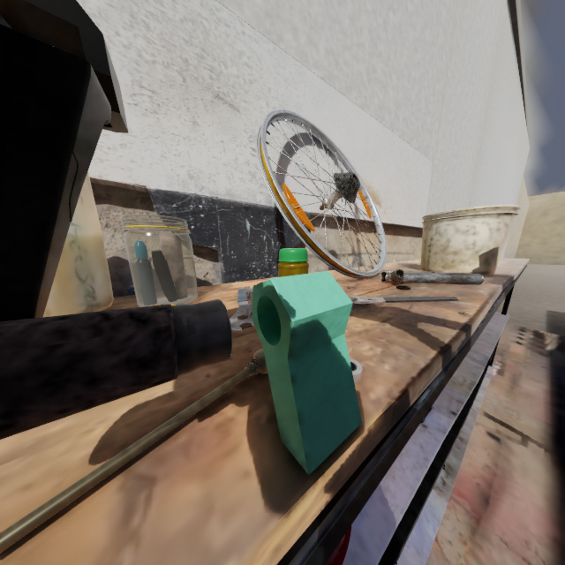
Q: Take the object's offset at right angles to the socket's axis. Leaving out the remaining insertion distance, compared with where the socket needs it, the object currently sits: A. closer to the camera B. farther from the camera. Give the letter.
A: A
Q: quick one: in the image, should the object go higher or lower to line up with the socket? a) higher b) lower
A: b
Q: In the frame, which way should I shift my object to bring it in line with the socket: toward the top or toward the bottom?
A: bottom
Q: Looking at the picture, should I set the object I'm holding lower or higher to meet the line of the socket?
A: lower
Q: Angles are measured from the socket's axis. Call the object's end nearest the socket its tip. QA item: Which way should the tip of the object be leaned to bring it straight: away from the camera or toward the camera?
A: The tip should be leaned 4° toward the camera.
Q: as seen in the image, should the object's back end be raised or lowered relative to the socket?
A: it should be lowered.
